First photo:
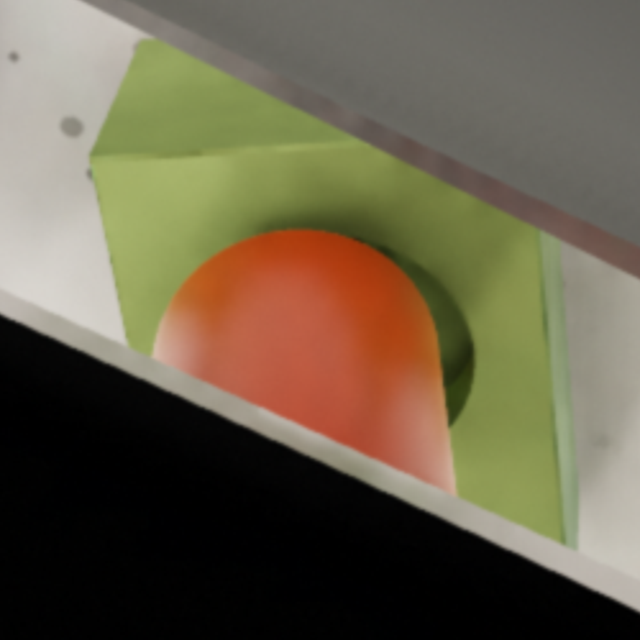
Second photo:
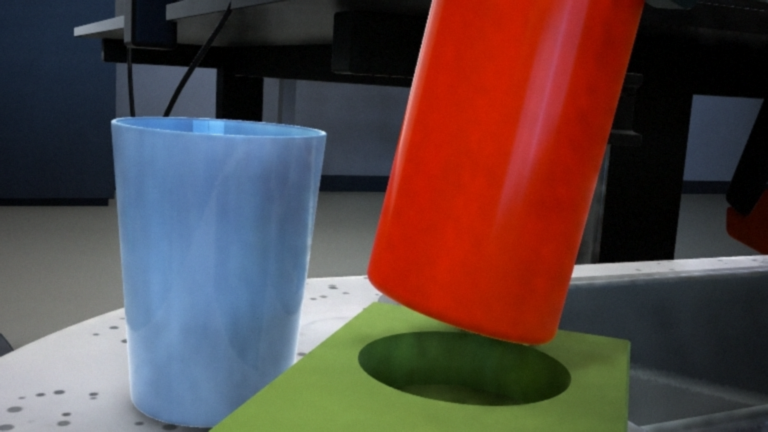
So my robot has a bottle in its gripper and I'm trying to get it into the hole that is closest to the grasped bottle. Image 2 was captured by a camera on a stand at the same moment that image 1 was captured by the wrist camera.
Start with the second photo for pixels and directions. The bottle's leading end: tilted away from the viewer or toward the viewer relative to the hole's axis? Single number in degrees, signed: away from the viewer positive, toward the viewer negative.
-6
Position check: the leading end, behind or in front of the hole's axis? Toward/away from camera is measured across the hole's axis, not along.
Behind
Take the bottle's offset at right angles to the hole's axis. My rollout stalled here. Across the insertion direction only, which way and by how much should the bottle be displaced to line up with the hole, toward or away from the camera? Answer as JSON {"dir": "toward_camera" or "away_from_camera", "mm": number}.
{"dir": "toward_camera", "mm": 5.5}
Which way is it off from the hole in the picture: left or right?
Left
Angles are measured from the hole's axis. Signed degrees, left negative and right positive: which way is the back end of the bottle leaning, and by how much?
+13°
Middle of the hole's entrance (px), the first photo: [330, 357]
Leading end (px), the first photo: [295, 357]
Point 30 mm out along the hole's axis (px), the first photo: [299, 503]
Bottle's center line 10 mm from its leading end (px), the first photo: [300, 392]
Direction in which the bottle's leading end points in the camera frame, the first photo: [-0.04, -0.40, 0.91]
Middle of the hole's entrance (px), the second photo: [463, 364]
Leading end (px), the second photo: [457, 310]
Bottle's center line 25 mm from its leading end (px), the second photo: [502, 174]
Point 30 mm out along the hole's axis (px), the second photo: [479, 188]
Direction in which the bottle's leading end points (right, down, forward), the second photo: [-0.30, 0.95, 0.08]
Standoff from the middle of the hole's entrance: 7.6 mm
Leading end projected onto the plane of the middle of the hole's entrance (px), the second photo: [453, 352]
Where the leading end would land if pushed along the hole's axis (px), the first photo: [303, 323]
